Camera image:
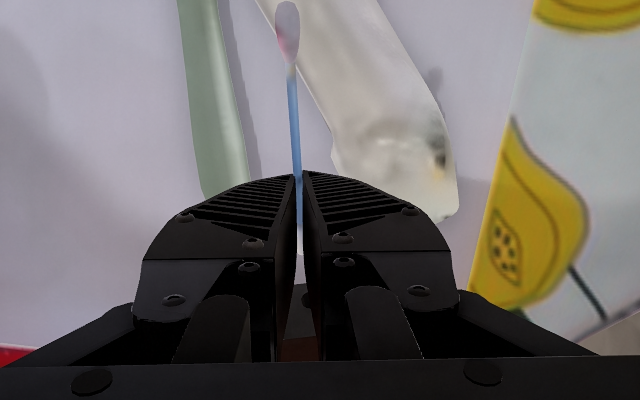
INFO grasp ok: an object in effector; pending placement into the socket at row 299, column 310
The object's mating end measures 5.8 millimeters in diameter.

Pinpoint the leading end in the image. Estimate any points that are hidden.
[303, 252]
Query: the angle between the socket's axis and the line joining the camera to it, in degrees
32°
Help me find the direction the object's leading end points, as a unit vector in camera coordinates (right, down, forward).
[0.03, 0.75, 0.66]
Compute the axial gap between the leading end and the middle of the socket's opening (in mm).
16 mm
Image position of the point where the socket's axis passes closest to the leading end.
[304, 271]
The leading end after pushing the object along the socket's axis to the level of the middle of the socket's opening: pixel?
[309, 281]
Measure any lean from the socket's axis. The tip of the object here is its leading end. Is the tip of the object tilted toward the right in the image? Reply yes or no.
no
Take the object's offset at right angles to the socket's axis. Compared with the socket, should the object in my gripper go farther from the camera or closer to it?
It should go closer to the camera.
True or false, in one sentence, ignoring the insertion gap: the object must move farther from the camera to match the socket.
False, it must not move farther from the camera.
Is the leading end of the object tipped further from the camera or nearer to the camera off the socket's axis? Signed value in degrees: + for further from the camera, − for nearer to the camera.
-5
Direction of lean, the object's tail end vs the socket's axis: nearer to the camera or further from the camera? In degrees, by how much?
further, 5°
